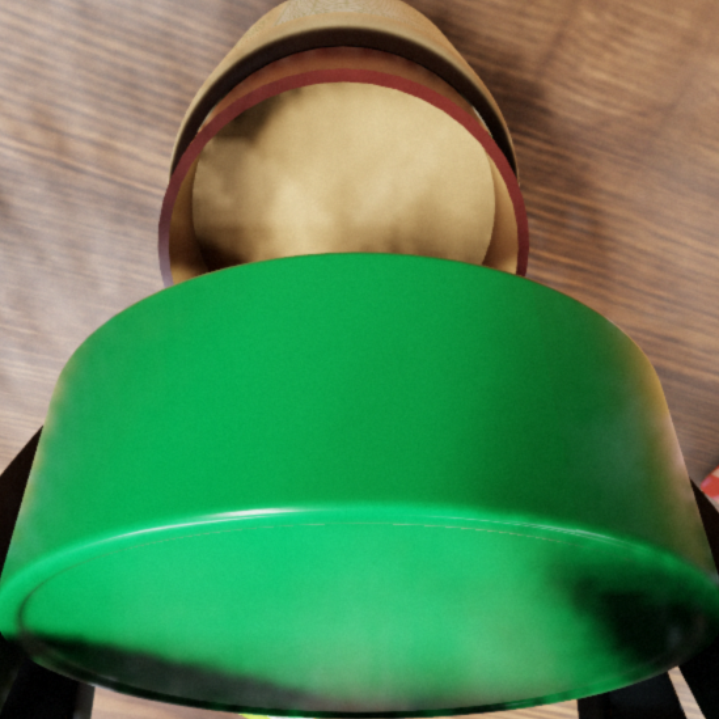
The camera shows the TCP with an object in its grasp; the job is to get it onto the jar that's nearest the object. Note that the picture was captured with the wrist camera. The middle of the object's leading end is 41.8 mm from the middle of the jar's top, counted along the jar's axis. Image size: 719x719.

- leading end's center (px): [355, 467]
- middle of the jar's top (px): [342, 269]
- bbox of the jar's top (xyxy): [156, 66, 526, 414]
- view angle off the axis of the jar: 25°
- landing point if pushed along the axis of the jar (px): [351, 298]
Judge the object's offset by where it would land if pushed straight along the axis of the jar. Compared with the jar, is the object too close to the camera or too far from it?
Too far
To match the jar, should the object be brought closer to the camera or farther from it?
Closer
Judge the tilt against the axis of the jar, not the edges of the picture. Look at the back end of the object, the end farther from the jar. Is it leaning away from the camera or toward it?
Away
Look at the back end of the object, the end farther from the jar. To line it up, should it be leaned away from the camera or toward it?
Toward it
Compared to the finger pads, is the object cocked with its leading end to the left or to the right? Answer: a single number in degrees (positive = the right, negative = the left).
0
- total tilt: 19°
